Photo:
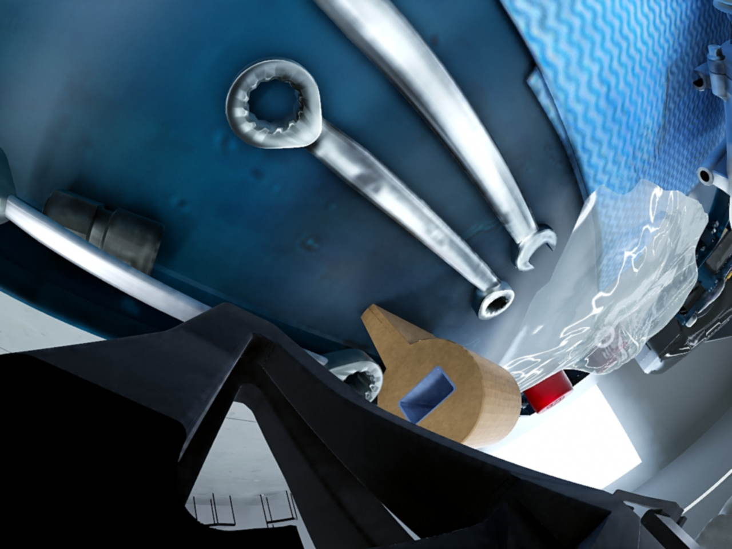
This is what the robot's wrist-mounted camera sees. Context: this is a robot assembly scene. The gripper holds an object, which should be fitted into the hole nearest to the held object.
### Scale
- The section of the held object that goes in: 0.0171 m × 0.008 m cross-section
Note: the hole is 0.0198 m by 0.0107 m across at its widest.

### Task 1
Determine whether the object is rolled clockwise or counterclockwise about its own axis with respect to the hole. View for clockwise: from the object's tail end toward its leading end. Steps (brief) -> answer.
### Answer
Across its leading end, its midline runs from (364, 400) to (380, 373)
Matched to the hole, that would run from (362, 397) to (382, 376)
So it's rolled about 16° counterclockwise
Answer: counterclockwise
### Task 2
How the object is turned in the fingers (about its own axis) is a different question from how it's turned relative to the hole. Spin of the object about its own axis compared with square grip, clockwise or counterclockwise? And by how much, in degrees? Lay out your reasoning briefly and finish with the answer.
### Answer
Across its leading end, its midline runs from (364, 400) to (380, 373)
Square in the fingers, that would run from (363, 398) to (381, 374)
So it's rolled about 7° counterclockwise
Answer: counterclockwise, 7°
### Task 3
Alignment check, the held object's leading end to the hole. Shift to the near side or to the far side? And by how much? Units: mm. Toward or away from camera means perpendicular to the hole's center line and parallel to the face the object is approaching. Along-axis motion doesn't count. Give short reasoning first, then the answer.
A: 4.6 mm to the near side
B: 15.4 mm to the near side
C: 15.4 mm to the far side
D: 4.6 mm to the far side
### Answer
Leading end at (372, 387), hole at (425, 396)
Gap along the axis ≈ 24.1 mm
Pushed straight in, it lands at (414, 395)
Its miss has a component of 11.2 px to the far side
Scale that way ≈ 2.44 px/mm
Offset = 11.2 / 2.44 = 4.6 mm
Answer: A
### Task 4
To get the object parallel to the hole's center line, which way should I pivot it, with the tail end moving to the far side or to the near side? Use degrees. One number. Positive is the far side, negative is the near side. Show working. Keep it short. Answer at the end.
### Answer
If it were straight, the object would be seen about 39° from end-on
It's seen about 48° from end-on
Its tail end leans 48 - 39 = 9° to the far side, so its leading end points to the near side
Answer: -9
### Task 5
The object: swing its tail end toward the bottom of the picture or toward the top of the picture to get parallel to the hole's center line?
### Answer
down
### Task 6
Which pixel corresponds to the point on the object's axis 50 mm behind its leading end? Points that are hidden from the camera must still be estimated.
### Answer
(210, 327)
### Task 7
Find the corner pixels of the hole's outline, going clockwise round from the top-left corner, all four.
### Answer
(398, 402), (437, 366), (454, 389), (413, 425)
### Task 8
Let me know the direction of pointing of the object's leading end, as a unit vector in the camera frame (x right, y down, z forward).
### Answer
[0.72, 0.44, 0.54]
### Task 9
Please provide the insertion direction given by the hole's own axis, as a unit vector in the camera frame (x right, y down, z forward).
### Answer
[0.63, 0.39, 0.67]
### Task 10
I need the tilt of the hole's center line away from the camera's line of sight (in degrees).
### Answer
30°
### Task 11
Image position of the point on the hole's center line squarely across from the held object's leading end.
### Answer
(384, 389)
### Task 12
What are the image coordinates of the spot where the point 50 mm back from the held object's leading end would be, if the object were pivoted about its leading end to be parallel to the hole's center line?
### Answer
(214, 345)
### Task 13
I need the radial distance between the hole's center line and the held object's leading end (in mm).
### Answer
4.6 mm
